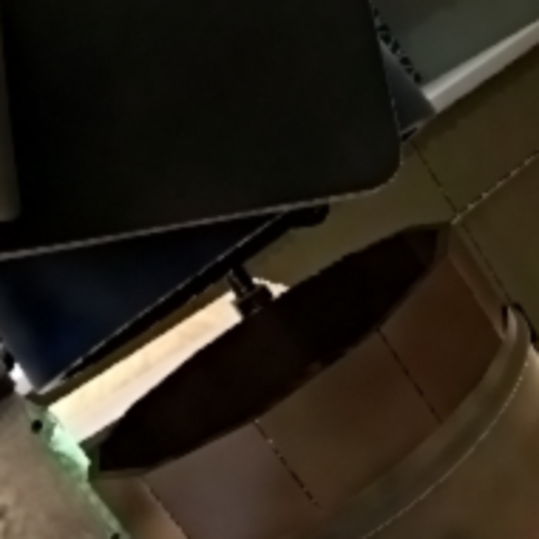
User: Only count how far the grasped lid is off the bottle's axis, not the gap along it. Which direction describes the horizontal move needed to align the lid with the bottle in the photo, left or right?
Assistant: Left
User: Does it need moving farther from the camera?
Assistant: No.
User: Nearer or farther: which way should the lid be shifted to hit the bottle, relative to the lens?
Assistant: Nearer
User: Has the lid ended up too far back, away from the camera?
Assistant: Yes
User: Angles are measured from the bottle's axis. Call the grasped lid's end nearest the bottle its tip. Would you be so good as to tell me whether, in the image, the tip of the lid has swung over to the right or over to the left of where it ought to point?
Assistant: It has swung 2° over to the right.
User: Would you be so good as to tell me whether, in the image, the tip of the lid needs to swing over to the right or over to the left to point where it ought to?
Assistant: It needs to swing 2° over to the left.
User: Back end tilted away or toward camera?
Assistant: away
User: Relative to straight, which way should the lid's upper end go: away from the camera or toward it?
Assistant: Its upper end should go toward the camera.
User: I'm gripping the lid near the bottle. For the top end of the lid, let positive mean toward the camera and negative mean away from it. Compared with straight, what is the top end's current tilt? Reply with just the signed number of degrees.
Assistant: -7
